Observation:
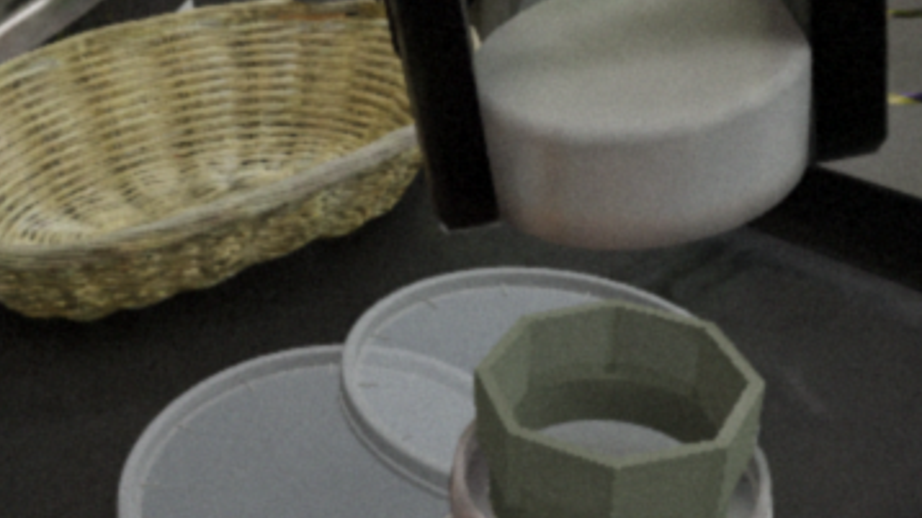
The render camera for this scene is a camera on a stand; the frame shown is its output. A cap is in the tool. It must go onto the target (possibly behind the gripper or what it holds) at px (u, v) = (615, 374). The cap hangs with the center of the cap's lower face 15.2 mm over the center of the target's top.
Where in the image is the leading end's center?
[636, 157]
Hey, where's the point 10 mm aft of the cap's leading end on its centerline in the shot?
[632, 77]
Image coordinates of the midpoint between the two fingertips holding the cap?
[640, 176]
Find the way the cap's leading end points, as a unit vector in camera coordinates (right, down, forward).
[0.26, 0.73, 0.63]
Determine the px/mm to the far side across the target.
5.8
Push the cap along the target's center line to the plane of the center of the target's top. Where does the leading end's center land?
[627, 273]
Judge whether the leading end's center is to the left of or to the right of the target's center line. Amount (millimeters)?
0.5 mm right
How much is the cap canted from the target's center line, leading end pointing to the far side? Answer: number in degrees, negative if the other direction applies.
6
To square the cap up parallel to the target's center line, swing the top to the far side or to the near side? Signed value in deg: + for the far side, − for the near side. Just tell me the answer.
6
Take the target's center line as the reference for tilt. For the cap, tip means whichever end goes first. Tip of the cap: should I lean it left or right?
Left.
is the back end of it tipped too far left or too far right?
left
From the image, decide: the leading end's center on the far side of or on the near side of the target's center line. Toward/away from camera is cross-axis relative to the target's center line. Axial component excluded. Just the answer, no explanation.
Far side
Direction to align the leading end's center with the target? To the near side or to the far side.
Near side
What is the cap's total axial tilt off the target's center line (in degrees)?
8
